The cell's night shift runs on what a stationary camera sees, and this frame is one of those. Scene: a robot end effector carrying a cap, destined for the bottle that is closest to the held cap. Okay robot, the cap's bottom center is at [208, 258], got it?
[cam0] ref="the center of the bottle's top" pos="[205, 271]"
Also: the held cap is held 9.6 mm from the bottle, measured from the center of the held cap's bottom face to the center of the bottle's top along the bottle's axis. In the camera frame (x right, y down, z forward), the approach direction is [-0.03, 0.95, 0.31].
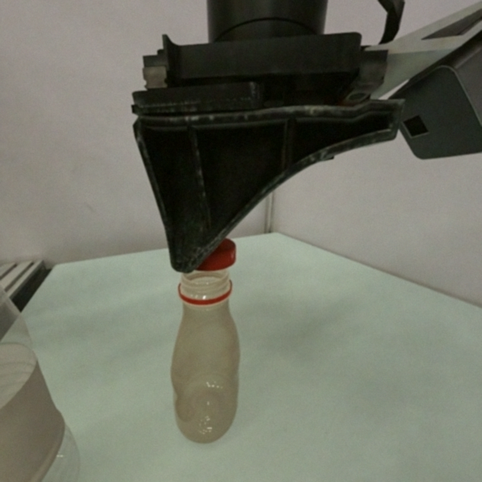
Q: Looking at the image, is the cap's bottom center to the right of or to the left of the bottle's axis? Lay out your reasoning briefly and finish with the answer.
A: Bottom at [208, 258], bottle at [205, 271]
Gap along the axis ≈ 9.6 mm
Pushed straight on, it lands at [209, 270]
Its miss has a component of 3.7 px to the right
Scale that way ≈ 1.37 px/mm
Offset = 3.7 / 1.37 = 2.7 mm
Answer: right
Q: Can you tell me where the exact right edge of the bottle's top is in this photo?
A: [228, 270]
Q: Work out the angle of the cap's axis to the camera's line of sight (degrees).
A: 66°
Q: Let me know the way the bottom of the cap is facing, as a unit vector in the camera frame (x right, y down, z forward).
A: [-0.05, 0.95, 0.32]
